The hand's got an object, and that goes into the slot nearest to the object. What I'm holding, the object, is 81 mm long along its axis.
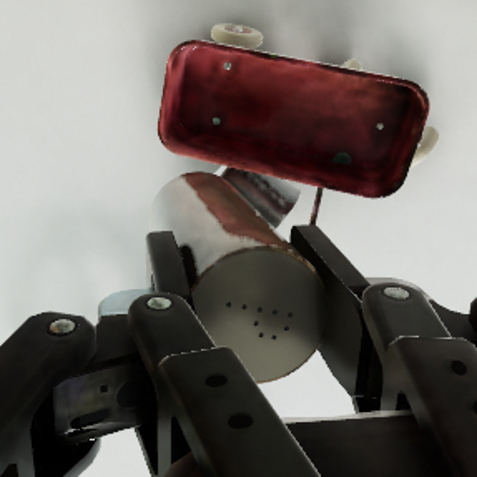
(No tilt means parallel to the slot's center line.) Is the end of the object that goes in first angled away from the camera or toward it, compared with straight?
away
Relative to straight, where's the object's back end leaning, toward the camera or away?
It's leaning toward the camera.
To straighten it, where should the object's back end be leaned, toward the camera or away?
It should be leaned away from the camera.
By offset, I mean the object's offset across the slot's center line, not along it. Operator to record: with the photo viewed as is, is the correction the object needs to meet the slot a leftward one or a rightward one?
Rightward
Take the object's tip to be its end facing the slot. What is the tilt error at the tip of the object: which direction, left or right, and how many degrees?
Left, 16°
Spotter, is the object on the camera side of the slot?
No
